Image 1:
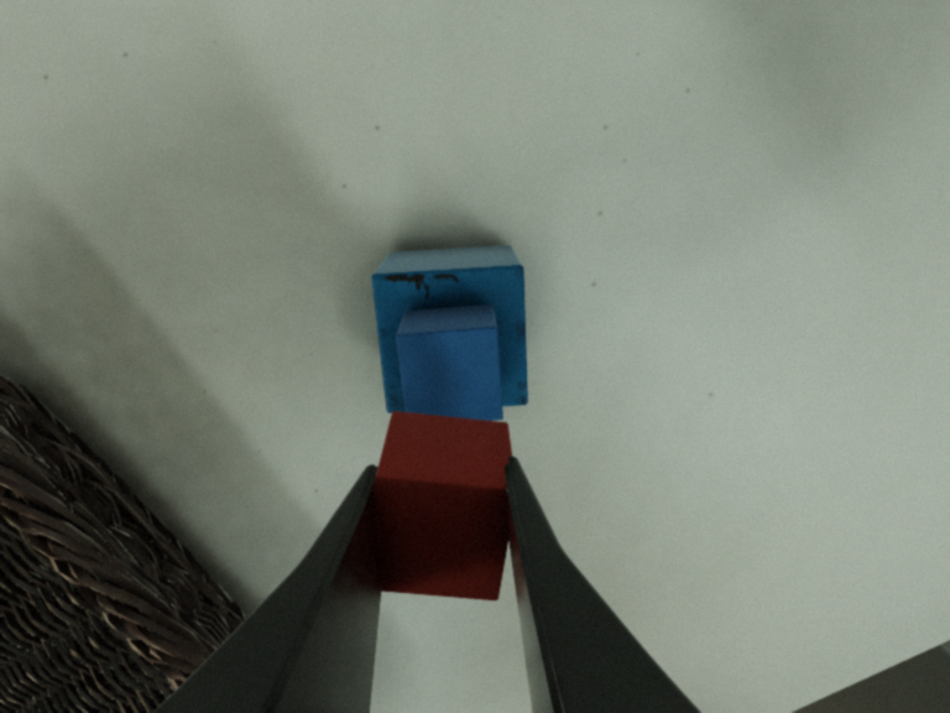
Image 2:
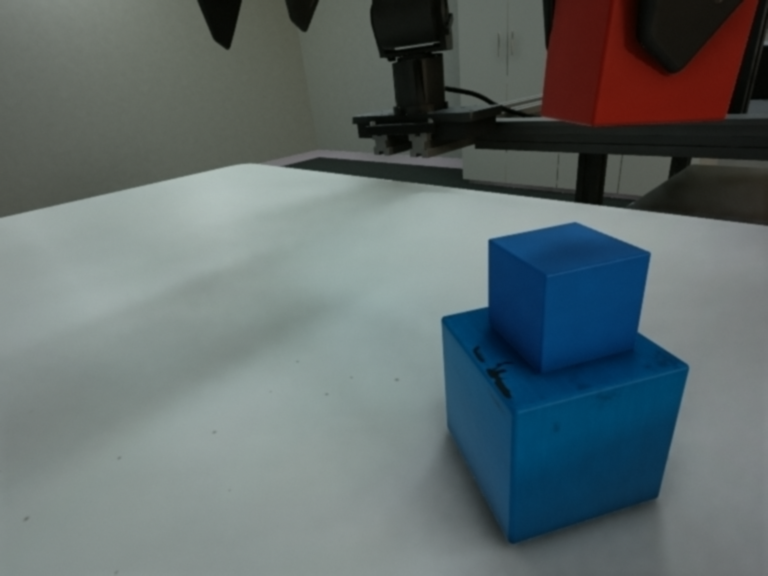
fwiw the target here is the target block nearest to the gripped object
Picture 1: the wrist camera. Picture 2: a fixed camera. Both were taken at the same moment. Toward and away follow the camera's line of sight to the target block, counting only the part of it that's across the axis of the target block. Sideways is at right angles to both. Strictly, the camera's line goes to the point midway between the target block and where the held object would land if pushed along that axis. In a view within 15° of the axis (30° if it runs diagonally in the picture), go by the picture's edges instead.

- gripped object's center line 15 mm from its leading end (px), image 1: (442, 502)
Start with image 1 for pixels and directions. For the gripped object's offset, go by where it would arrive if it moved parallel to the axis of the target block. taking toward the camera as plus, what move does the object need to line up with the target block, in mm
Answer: +12 mm
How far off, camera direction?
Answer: 12 mm too far from the camera.
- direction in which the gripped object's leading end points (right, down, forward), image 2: [0.04, 0.90, 0.43]
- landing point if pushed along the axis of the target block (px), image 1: (448, 417)
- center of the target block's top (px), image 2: (562, 244)
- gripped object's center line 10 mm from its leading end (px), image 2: (630, 71)
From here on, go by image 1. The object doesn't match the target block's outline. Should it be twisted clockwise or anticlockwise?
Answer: anticlockwise
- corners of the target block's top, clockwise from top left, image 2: (486, 238), (576, 219), (653, 251), (545, 276)
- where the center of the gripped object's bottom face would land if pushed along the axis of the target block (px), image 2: (607, 237)
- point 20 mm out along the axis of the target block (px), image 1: (449, 405)
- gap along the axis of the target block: 30 mm
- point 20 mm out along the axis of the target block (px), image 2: (568, 168)
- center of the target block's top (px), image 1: (450, 379)
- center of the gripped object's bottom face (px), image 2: (621, 118)
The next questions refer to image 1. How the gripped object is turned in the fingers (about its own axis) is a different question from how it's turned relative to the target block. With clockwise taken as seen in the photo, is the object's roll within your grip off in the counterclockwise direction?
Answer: No
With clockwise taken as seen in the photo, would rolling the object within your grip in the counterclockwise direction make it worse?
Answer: No
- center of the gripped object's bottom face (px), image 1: (444, 466)
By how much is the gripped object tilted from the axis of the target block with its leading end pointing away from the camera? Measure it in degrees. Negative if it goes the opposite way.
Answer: -4
